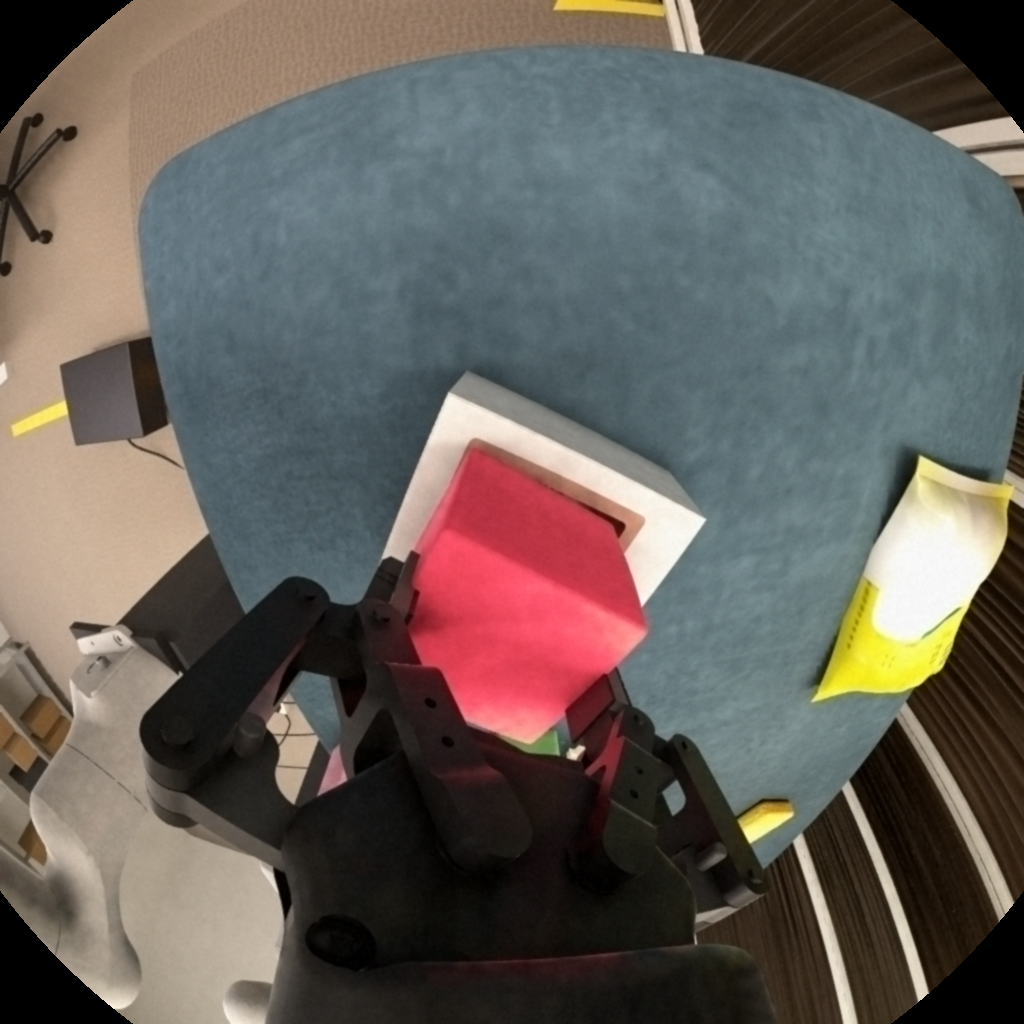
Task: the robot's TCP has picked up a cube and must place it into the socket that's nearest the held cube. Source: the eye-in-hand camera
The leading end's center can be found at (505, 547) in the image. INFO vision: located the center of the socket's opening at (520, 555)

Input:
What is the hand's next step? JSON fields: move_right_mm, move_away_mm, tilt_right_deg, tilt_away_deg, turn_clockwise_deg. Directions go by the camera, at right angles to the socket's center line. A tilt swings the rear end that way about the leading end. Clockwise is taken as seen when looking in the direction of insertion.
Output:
{"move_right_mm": 7.1, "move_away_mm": 5.6, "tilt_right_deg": 0, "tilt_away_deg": -1, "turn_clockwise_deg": -5}
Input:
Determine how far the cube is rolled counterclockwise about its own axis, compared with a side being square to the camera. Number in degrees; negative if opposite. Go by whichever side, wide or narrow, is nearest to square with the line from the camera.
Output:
-26
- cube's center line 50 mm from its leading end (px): (498, 621)
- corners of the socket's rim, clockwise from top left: (480, 455), (628, 523), (552, 634), (421, 583)
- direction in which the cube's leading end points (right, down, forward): [0.03, -0.45, 0.89]
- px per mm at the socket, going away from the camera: 1.9
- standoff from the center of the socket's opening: 2 mm
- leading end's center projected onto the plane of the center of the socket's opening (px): (505, 544)
